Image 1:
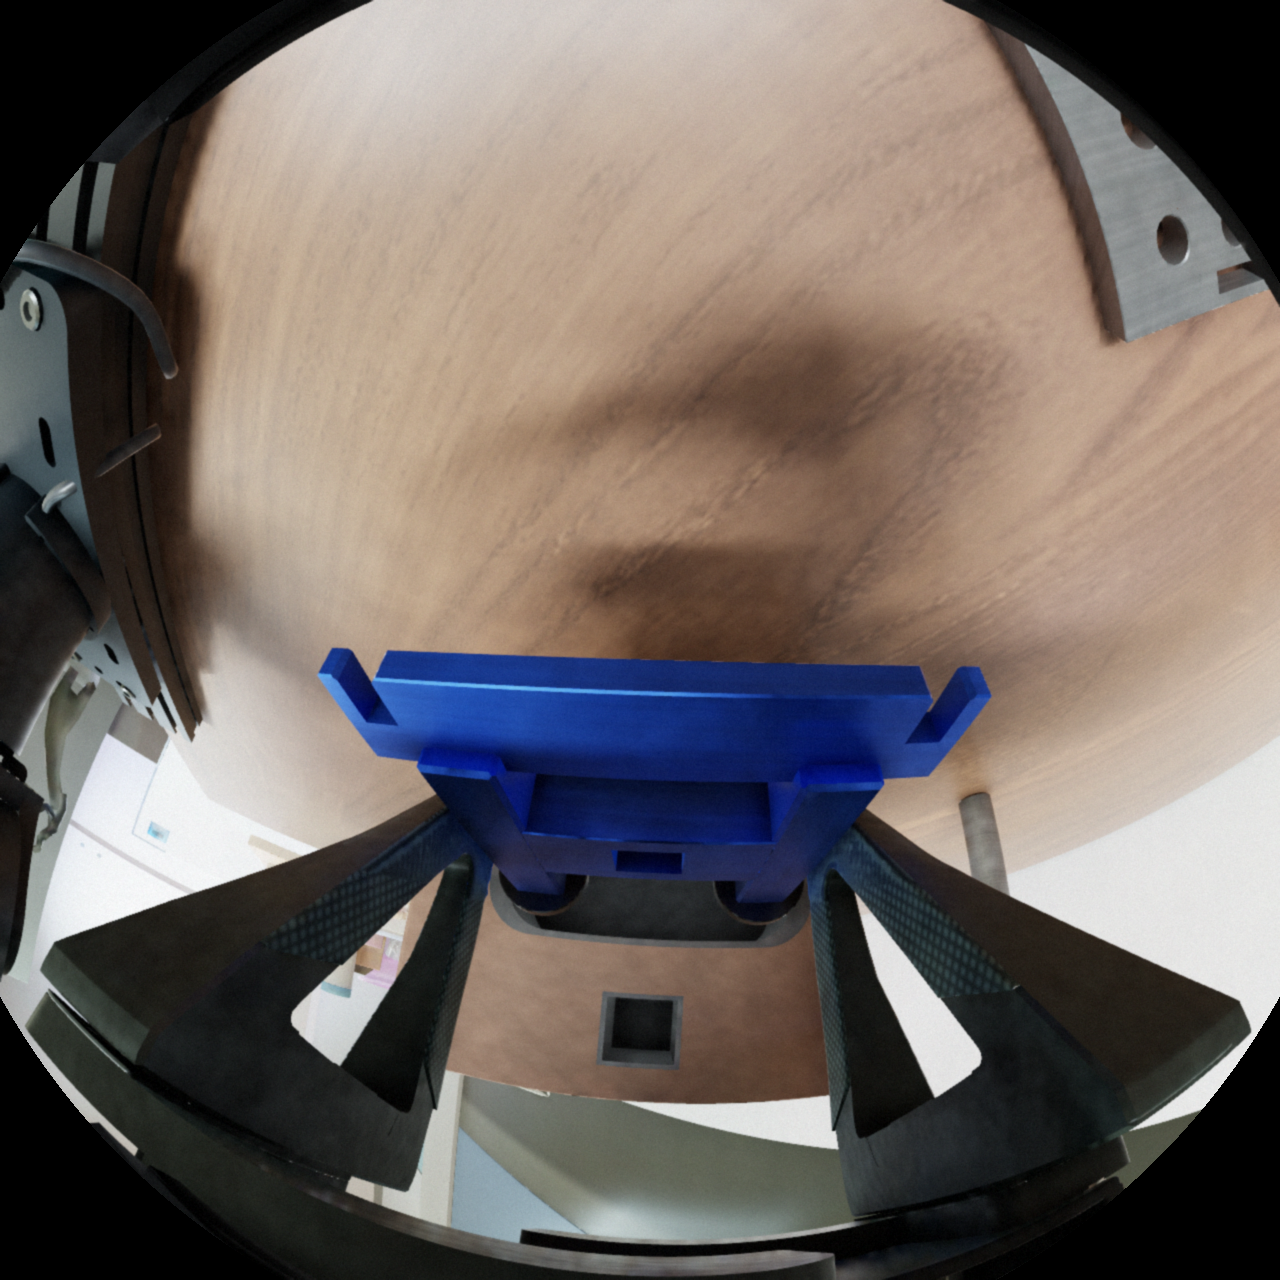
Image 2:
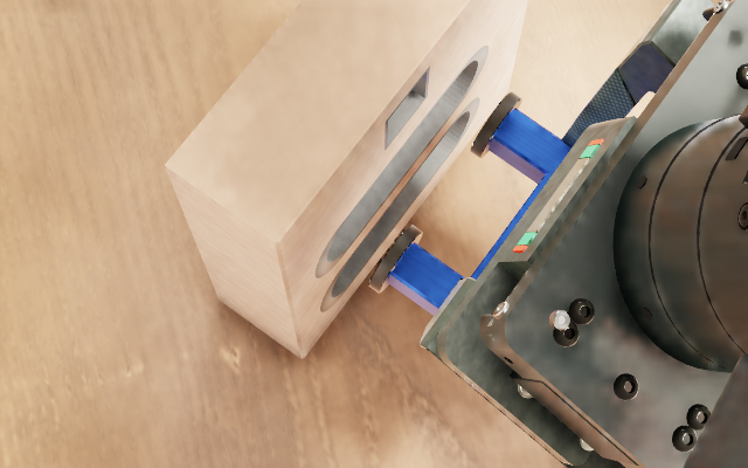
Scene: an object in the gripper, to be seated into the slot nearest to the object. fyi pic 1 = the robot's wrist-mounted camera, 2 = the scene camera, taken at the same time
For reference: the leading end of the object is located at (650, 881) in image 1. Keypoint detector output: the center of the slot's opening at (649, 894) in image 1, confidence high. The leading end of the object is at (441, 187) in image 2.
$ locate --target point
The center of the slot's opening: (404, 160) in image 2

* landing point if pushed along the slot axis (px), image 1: (650, 892)
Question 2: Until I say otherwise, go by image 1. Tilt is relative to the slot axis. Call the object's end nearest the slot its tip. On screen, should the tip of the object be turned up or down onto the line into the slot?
up
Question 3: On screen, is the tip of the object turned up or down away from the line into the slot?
down
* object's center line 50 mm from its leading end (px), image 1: (649, 795)
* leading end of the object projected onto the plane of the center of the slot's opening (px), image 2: (403, 161)
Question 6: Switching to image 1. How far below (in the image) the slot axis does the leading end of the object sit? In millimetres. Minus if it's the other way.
-0.6
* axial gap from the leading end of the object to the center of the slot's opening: 13.7 mm
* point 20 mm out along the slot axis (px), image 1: (649, 878)
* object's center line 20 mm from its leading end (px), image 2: (496, 225)
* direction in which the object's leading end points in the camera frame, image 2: [-0.81, -0.57, 0.13]
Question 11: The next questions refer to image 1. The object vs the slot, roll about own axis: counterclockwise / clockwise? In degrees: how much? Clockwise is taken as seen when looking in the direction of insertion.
counterclockwise, 0.6°
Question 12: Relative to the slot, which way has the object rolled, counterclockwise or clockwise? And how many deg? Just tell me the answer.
counterclockwise, 0.6°
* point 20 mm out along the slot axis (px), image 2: (459, 197)
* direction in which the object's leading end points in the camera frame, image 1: [0.02, 0.68, 0.73]
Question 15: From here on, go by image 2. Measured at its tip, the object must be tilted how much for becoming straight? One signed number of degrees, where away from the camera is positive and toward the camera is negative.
+3.6°
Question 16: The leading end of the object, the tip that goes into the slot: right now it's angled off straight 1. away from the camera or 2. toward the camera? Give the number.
2
